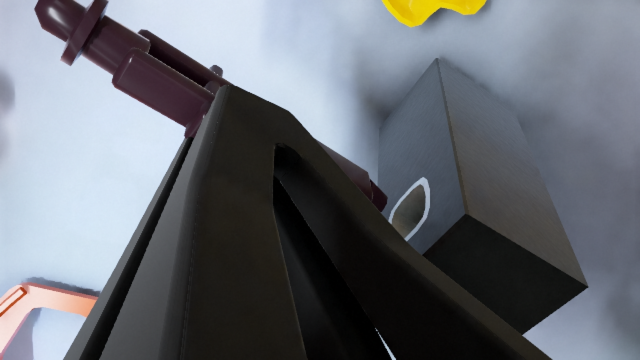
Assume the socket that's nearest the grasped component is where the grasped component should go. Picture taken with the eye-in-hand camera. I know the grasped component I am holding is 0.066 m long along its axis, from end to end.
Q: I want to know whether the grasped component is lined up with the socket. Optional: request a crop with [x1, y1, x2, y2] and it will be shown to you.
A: [320, 160, 480, 320]
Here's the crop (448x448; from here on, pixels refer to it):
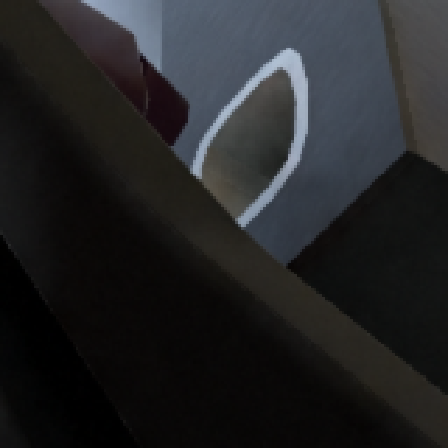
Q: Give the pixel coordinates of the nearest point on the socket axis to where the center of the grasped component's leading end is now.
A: (162, 103)
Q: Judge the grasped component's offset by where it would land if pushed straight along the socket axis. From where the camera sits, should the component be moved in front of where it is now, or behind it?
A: behind
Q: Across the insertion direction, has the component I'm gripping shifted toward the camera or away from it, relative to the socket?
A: It has shifted toward the camera.
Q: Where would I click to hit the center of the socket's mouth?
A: (245, 151)
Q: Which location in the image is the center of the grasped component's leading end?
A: (161, 128)
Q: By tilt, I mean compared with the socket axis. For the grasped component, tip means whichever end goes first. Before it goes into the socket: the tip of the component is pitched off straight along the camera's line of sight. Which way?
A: Away from the lens
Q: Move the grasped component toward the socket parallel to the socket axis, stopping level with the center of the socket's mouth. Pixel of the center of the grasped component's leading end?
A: (246, 177)
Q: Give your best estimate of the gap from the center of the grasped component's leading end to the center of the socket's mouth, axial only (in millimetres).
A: 7 mm
